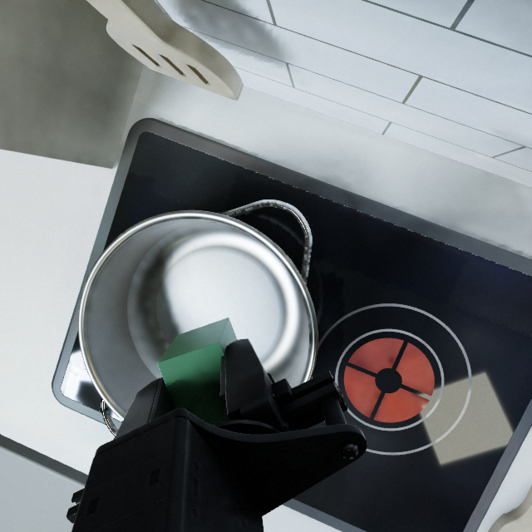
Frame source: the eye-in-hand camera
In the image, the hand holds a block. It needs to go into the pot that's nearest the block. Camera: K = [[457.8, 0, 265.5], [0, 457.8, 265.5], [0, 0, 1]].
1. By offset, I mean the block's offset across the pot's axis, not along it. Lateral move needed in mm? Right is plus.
-14.2 mm
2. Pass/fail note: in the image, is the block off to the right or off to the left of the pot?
Off to the right
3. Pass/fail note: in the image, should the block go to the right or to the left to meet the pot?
To the left
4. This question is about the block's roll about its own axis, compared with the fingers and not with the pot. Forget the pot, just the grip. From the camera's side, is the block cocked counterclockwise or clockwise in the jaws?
clockwise
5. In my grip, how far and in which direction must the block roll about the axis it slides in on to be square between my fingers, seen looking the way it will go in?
8° counterclockwise
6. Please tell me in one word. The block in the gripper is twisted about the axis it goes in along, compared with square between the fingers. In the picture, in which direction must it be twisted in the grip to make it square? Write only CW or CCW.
CCW
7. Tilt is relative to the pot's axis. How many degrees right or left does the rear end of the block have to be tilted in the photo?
7° left.
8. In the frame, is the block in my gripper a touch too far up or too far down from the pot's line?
down
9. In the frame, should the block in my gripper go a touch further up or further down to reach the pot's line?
up
